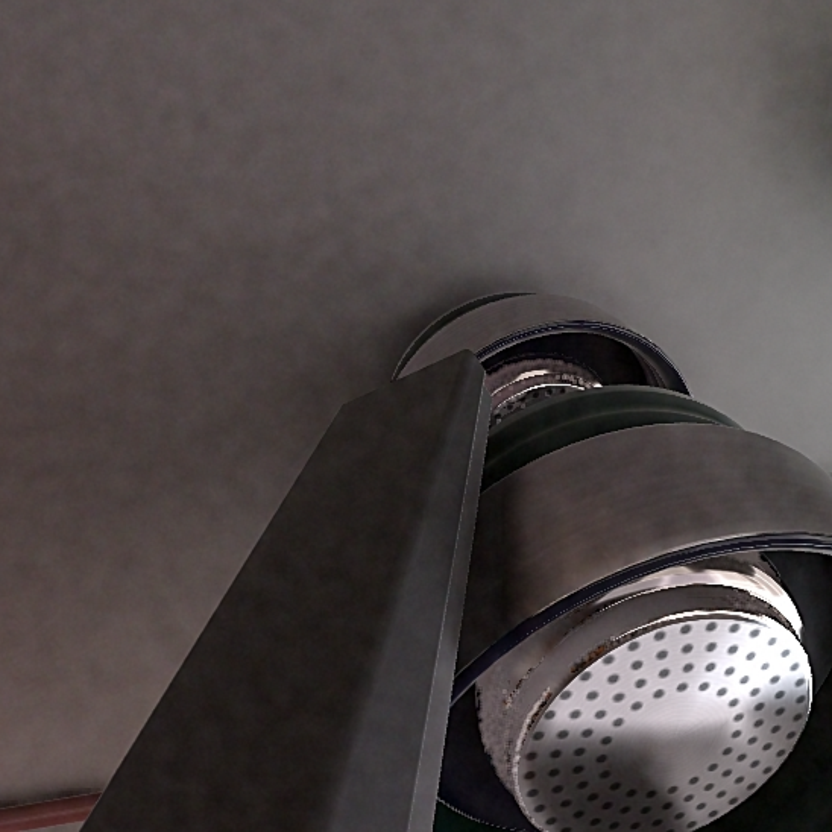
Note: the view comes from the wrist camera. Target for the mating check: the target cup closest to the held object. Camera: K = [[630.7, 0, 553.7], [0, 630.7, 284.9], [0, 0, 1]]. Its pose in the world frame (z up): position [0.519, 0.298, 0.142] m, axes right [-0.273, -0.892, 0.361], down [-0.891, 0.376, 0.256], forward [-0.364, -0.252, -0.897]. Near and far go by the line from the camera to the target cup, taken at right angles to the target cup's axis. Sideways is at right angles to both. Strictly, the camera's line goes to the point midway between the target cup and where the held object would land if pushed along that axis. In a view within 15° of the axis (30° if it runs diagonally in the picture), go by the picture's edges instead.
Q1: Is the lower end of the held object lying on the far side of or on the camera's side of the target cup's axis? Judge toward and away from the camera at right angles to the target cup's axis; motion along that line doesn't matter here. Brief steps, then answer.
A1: Leading end at [595, 552], target cup at [557, 481]
Gap along the axis ≈ 28.0 mm
Pushed straight in, it lands at [536, 462]
Its miss has a component of 27.7 px towards the camera
Scale that way ≈ 4.07 px/mm
Offset = 27.7 / 4.07 = 6.8 mm
=> Camera's side
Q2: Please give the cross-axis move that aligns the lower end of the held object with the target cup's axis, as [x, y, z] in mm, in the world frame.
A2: [-6.4, -2.8, 0.0]
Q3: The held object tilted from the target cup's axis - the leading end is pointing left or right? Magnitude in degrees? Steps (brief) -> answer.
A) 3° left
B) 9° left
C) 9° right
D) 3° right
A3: Leading end at [595, 552]
30 mm back along its center line: [670, 739]
If it were straight, that would be at [705, 718]
The difference has a component of 41.0 px left
At about 9.0 px/mm, that's 41.0 / 9.0 = 4.6 mm
Its tail end leans asin(4.6 / 30) = 9° that way, so its leading end points right
=> C
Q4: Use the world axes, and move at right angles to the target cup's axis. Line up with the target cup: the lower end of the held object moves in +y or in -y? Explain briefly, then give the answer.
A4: Move right ≈ 1.4 mm, along [0.20, -0.98, 0.00]
Move away from the camera ≈ 6.8 mm, along [-0.98, -0.20, 0.00]
y: 1.4 × -0.98 + 6.8 × -0.2 = -2.7 mm
=> -y
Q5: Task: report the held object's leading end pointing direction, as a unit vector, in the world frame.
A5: [0.01, -0.15, -0.99]
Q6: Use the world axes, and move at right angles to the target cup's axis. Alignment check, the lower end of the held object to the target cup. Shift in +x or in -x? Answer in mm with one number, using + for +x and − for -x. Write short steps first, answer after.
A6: Move right ≈ 1.4 mm, along [0.20, -0.98, 0.00]
Move away from the camera ≈ 6.8 mm, along [-0.98, -0.20, 0.00]
x: 1.4 × 0.2 + 6.8 × -0.98 = -6.4 mm
=> -6.4
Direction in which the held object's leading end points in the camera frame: [-0.22, -0.32, 0.92]
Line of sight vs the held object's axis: 45°
